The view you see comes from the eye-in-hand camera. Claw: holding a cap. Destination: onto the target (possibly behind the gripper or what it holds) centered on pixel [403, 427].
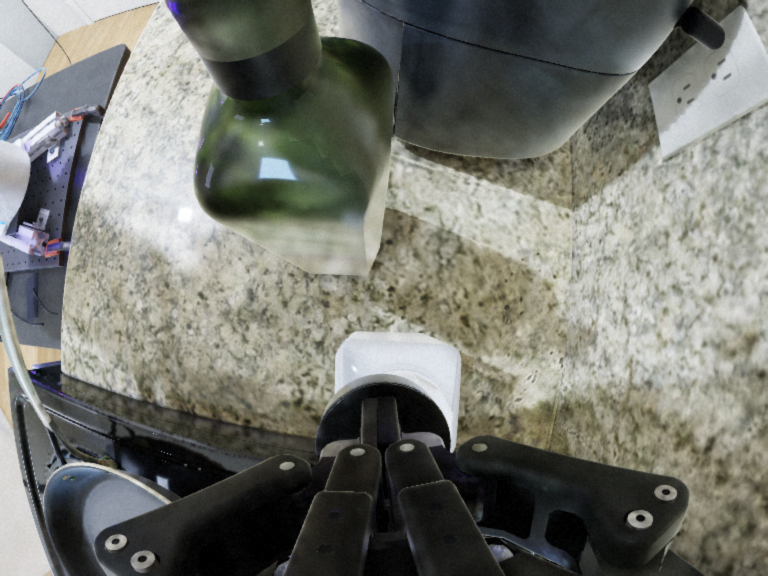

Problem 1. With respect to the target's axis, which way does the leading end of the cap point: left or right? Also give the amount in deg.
1° left
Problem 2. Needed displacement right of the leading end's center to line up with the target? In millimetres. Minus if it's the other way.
+10.7
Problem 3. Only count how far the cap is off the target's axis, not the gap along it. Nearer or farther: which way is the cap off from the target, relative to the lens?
Nearer
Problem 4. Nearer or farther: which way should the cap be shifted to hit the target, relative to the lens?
Farther
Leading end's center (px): (381, 432)
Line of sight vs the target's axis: 20°
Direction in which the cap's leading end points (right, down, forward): [-0.06, 0.06, 1.00]
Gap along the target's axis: 10.0 mm
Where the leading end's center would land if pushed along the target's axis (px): (380, 425)
